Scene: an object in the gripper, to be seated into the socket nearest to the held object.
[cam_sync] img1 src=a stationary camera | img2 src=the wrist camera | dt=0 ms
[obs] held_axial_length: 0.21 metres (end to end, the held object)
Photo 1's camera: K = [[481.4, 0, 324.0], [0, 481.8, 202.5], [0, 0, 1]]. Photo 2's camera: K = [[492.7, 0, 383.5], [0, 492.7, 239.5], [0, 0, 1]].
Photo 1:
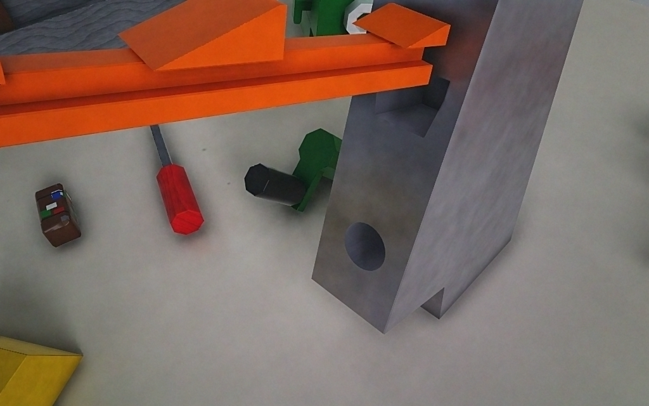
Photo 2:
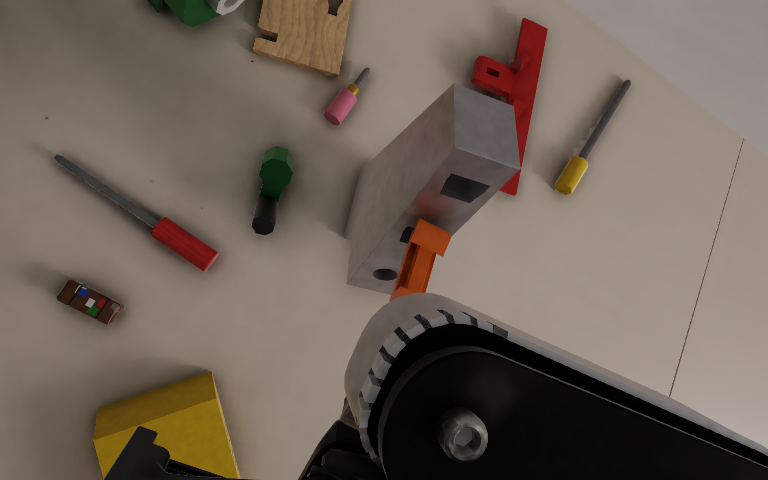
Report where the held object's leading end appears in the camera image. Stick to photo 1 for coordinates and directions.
(413, 44)
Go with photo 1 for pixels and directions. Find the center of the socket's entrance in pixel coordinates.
(406, 97)
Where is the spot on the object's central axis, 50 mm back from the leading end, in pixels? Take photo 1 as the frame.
(229, 59)
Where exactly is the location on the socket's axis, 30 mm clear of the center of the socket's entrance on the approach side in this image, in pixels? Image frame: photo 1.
(334, 113)
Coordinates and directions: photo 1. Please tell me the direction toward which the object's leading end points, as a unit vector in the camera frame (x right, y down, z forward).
[0.82, -0.23, 0.53]
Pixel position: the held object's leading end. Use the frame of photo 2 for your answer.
(430, 232)
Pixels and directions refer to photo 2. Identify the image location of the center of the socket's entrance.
(418, 238)
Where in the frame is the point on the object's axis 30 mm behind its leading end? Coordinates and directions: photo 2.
(416, 278)
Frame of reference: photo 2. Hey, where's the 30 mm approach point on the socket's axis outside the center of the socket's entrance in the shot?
(417, 284)
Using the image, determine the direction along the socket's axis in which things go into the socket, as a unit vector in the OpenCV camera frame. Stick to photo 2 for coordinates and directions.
[0.06, -0.85, 0.53]
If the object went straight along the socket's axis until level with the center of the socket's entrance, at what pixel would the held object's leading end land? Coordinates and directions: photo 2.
(430, 225)
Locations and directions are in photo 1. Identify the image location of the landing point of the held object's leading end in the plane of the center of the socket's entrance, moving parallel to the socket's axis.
(422, 43)
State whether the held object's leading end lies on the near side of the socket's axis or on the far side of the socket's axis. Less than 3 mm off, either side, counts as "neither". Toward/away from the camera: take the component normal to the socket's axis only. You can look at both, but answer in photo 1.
near side
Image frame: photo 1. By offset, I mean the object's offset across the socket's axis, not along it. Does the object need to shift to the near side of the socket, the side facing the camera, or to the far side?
far
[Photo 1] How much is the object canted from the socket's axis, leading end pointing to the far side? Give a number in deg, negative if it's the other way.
-13.1
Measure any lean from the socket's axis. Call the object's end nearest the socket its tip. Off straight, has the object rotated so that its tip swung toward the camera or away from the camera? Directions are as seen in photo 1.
Toward the camera
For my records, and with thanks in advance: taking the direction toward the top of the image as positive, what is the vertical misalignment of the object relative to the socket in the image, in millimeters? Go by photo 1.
+13 mm
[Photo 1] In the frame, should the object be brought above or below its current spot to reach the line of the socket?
Below
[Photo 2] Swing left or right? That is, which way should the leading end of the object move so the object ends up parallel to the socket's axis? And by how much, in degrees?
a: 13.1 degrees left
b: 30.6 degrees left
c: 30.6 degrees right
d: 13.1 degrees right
a
